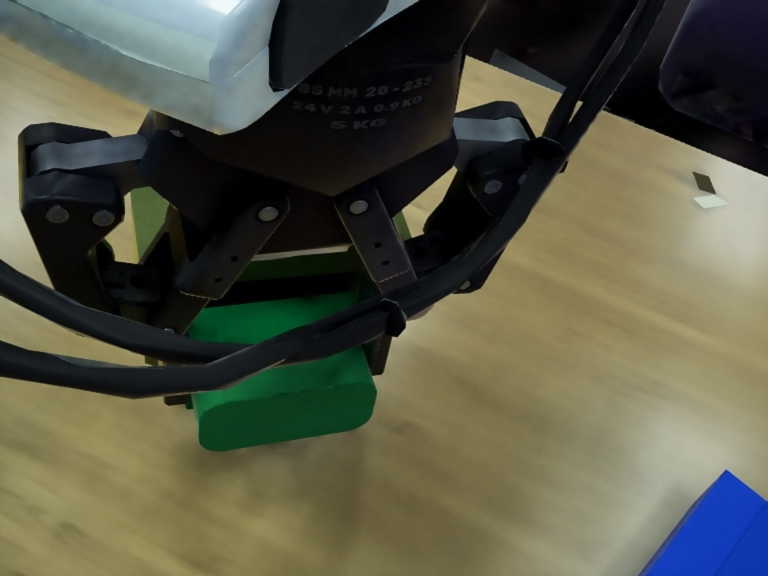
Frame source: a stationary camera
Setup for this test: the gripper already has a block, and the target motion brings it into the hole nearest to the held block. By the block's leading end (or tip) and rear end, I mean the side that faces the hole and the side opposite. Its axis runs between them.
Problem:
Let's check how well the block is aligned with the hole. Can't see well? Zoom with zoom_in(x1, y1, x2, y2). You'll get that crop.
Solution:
zoom_in(90, 166, 500, 576)
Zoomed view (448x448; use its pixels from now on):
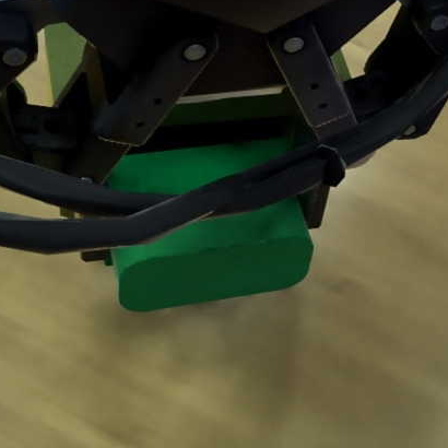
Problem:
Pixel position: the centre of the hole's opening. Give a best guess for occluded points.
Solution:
(204, 153)
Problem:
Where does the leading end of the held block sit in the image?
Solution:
(193, 179)
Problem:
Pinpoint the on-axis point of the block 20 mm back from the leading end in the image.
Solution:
(205, 226)
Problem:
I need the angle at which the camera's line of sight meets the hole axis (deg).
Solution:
53
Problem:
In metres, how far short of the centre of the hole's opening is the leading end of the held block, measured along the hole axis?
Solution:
0.0087 m
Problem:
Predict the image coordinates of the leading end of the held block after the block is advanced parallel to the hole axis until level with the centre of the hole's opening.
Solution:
(188, 158)
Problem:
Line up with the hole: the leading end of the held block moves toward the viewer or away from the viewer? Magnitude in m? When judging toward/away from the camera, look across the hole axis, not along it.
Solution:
0.0007 m toward
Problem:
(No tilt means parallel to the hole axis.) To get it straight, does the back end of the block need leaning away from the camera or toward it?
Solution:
Away from the camera
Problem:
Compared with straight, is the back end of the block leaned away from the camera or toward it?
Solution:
Toward the camera
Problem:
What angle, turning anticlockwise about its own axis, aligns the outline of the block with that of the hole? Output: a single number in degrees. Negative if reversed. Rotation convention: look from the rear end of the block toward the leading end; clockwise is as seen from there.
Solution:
-1
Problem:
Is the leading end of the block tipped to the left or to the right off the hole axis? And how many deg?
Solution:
2° left
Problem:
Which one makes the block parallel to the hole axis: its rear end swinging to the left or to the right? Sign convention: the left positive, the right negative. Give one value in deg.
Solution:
2
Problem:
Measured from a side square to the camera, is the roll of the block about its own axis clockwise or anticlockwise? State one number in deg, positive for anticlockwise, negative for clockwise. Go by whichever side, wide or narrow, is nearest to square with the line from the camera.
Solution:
-12
